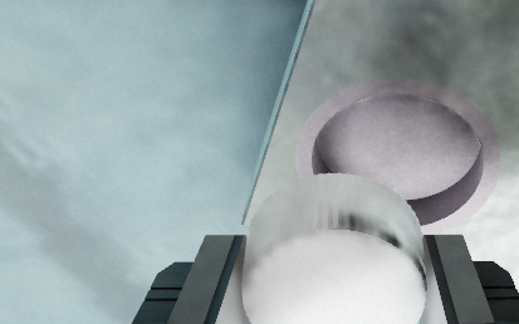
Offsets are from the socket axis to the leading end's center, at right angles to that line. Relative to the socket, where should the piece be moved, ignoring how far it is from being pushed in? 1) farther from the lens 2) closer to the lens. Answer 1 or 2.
1

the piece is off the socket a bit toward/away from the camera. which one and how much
toward, 6.0 mm

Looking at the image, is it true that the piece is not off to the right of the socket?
Yes

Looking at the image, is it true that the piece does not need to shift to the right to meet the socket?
No

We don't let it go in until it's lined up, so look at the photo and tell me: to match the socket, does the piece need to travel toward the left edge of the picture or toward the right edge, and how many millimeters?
Toward the right edge, 10.9 mm

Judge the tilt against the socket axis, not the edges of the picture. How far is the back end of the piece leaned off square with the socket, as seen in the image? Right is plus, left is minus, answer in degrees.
4°

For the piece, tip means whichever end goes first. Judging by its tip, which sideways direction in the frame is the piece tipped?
Left

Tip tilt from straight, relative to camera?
4° away from the camera.

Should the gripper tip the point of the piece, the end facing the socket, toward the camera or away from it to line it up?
Toward the camera
